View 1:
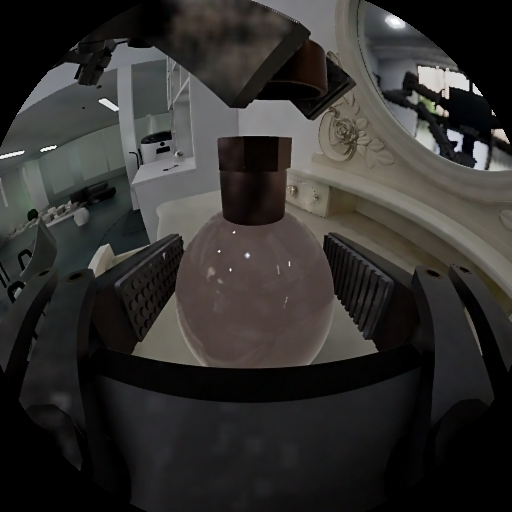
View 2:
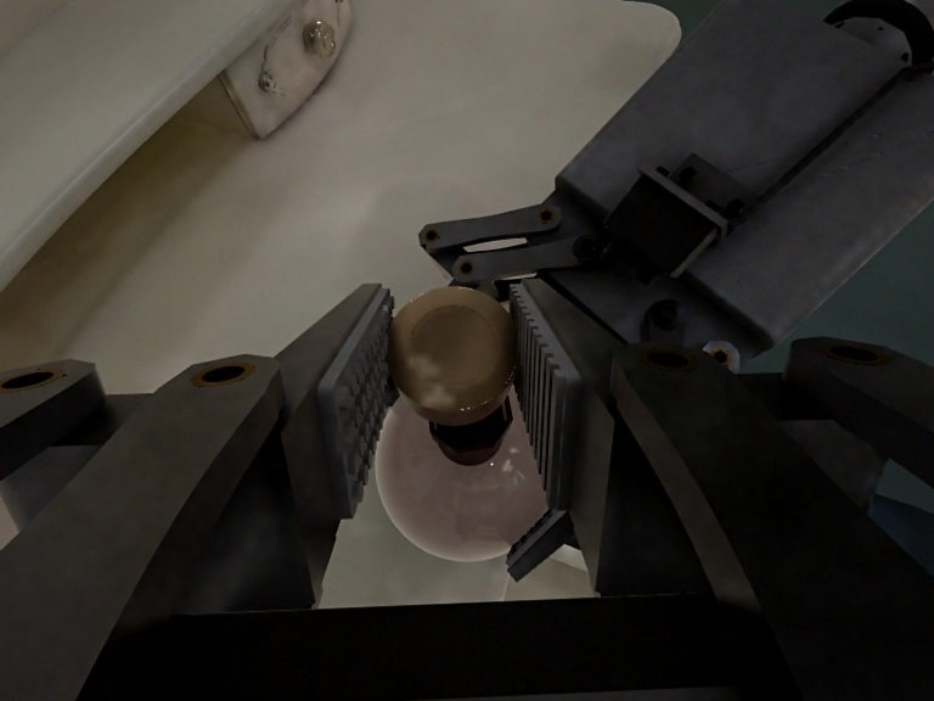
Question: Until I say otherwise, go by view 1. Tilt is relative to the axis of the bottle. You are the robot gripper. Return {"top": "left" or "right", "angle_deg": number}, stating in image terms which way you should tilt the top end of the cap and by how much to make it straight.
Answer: {"top": "right", "angle_deg": 2}
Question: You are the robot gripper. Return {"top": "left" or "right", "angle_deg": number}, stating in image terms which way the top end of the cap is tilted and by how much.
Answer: {"top": "left", "angle_deg": 2}
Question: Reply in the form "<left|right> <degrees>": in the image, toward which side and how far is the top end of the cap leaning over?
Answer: left 2
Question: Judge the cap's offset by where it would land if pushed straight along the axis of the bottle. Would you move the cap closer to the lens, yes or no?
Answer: No
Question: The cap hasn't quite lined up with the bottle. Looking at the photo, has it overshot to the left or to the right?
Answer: It has overshot to the right.
